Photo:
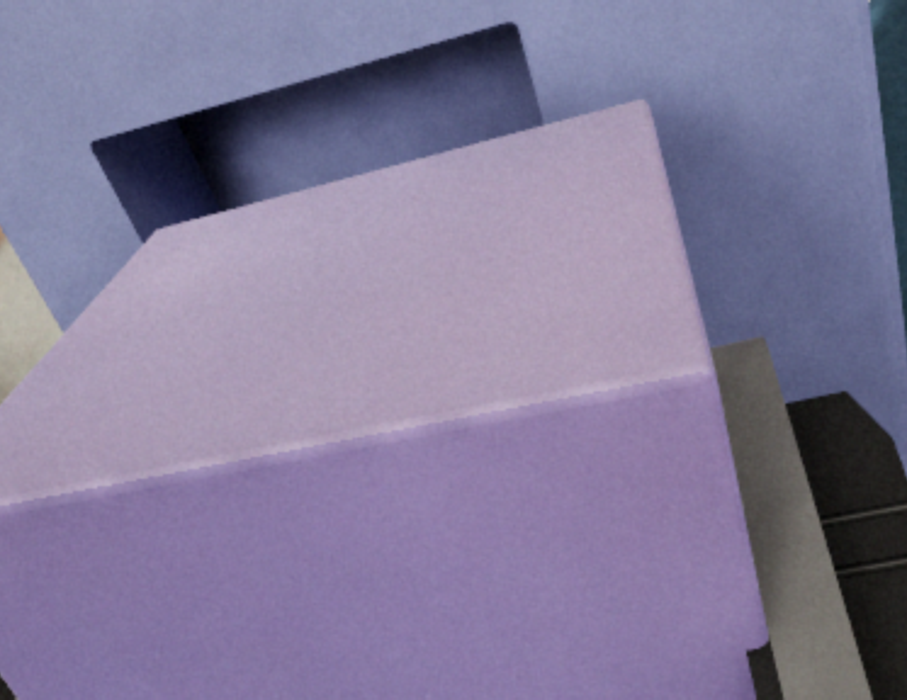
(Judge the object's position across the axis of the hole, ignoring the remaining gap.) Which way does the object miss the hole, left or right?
right
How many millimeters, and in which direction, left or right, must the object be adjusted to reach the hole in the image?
13.8 mm, left
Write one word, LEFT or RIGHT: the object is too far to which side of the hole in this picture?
RIGHT
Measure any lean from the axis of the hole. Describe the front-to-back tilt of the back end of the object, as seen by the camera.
Leaning toward the camera
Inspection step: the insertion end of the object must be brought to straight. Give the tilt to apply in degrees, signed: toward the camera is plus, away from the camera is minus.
3°
